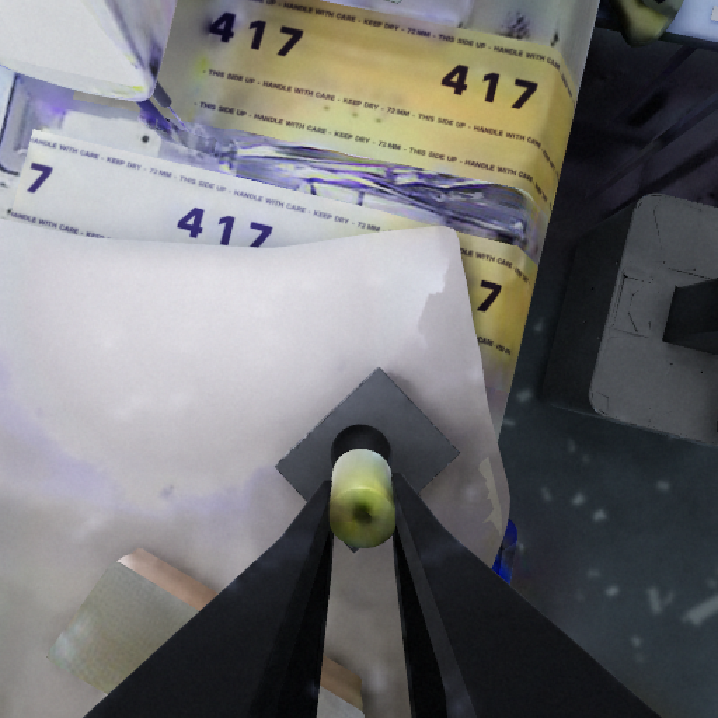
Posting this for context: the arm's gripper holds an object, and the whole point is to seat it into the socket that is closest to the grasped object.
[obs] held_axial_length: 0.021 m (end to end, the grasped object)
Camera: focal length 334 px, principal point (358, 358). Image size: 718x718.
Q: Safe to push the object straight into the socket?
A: Not yet. Swing the object's back end 14 deg up in the image, pivoting on its leading end. Then slide it straight in.
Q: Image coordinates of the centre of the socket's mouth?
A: (361, 455)
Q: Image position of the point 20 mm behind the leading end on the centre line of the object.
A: (362, 516)
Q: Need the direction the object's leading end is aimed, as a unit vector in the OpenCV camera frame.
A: [0.01, -0.23, 0.97]
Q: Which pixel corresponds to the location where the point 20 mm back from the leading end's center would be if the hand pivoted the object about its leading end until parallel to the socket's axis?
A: (362, 499)
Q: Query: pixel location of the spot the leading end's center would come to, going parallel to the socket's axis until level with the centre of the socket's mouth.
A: (362, 455)
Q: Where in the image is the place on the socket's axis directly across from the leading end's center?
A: (361, 476)
